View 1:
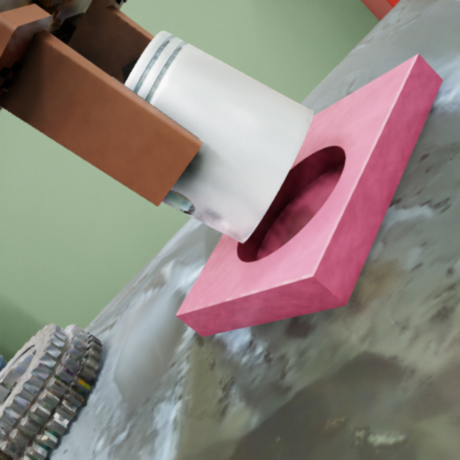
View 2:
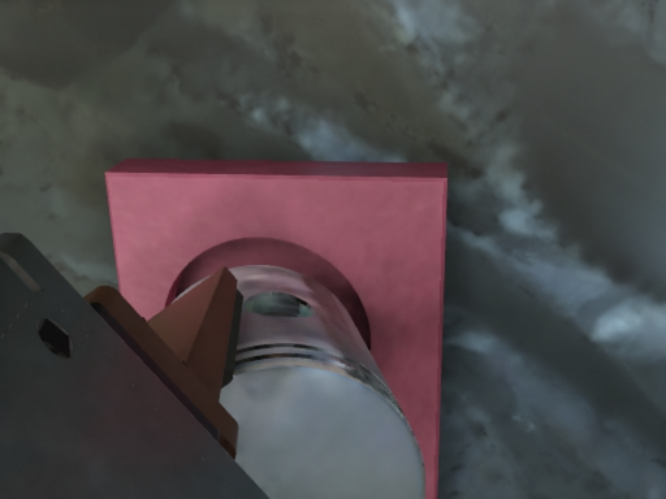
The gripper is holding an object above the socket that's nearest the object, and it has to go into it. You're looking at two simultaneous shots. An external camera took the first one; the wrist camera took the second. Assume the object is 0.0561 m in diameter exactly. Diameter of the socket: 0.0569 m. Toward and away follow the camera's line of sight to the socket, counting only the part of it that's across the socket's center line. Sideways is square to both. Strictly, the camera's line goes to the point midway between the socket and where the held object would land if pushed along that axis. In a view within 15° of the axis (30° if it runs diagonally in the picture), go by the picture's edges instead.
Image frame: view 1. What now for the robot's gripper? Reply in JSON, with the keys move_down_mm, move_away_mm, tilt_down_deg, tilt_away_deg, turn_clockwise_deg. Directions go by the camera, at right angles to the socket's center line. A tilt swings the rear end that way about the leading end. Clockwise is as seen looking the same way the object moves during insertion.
{"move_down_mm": 3.8, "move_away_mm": -2.1, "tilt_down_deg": -14, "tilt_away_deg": -11, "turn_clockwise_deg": 0}
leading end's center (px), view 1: (276, 177)
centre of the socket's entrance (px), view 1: (288, 202)
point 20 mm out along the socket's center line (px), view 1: (251, 168)
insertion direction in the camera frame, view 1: [0.72, 0.62, 0.29]
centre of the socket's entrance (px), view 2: (265, 336)
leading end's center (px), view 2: (255, 368)
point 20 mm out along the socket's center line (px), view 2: (248, 373)
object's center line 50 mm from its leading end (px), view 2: (274, 470)
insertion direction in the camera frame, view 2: [0.13, -0.35, 0.93]
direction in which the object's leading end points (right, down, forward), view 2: [-0.17, -0.27, 0.95]
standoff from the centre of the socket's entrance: 9.8 mm
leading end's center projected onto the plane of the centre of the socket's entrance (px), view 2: (263, 351)
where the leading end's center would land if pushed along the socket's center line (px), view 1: (294, 194)
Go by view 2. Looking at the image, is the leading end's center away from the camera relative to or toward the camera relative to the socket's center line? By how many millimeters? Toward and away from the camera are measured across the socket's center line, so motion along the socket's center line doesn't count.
away, 4.2 mm
